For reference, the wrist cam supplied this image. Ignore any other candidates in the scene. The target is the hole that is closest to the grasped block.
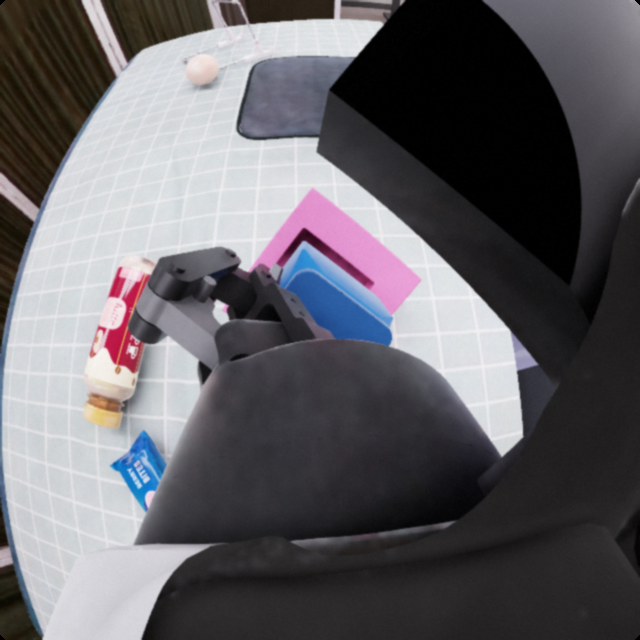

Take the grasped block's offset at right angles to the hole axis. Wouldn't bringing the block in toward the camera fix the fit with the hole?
Yes
